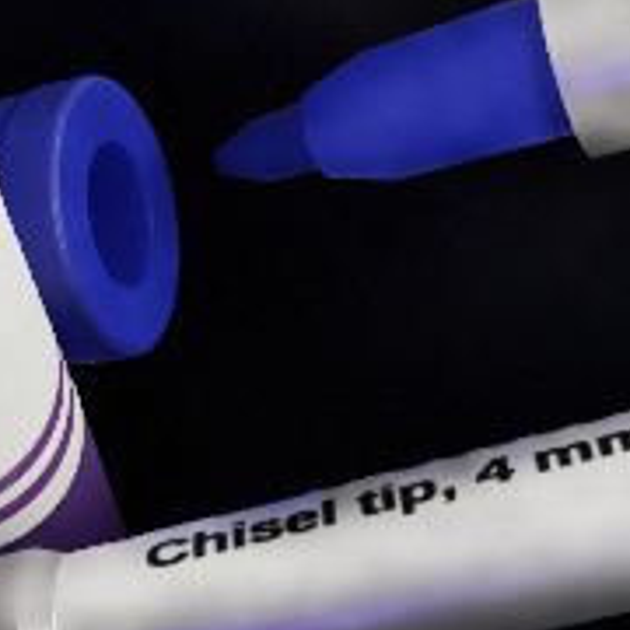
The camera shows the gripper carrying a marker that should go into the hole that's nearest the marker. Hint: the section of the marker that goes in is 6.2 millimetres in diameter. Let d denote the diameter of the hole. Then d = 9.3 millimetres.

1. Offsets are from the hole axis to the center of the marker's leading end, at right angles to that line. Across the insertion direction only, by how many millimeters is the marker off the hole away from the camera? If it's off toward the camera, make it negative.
-2 mm
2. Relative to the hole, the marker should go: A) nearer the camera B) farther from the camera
B
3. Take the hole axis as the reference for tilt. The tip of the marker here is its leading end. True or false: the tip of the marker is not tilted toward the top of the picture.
True
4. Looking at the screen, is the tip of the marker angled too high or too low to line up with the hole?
Too low
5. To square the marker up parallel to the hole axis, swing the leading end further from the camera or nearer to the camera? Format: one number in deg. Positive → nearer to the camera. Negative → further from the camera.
-1
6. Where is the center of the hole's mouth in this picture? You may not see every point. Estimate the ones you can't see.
[121, 215]
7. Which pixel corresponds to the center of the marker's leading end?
[217, 163]
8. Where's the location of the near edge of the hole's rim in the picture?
[91, 221]
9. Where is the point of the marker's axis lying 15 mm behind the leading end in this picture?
[439, 99]
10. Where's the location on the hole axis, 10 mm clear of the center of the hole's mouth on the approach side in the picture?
[259, 191]
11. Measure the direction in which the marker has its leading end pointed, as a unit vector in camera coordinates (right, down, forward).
[-0.89, 0.24, 0.39]
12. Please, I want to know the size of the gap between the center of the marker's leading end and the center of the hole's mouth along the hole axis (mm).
8
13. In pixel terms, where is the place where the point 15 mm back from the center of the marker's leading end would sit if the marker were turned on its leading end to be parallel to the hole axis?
[443, 123]
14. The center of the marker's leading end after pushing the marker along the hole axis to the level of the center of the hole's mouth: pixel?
[105, 184]
